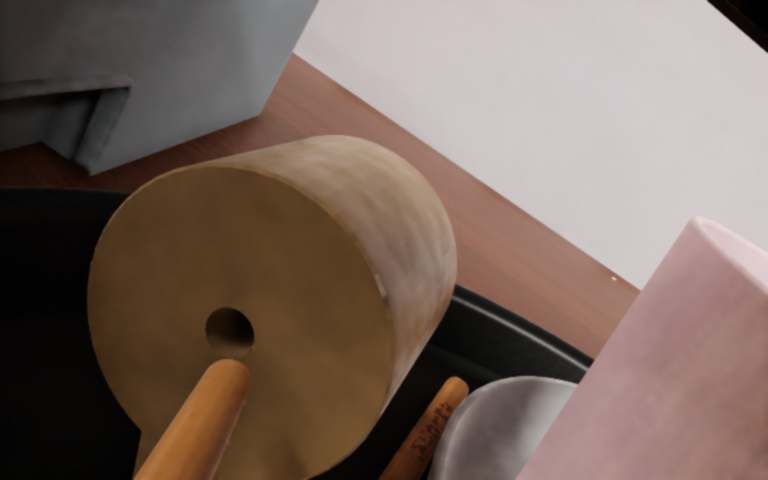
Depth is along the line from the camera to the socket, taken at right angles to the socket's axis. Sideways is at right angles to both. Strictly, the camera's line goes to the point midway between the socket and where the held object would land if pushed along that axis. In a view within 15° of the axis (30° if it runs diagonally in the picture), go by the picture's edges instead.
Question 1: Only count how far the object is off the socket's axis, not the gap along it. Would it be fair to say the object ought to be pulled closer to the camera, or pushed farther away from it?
pushed
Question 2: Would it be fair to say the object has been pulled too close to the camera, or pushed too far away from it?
pulled
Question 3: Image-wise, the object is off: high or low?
Low
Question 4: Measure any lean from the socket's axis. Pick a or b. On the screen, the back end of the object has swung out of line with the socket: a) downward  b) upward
a
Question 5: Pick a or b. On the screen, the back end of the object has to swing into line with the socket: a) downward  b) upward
b
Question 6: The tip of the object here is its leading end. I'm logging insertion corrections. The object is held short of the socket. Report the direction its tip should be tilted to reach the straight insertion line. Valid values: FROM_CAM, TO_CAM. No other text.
TO_CAM
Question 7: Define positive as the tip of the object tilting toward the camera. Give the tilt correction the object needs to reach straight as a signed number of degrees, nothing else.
12
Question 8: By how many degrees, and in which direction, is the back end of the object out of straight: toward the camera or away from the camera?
12°, toward the camera
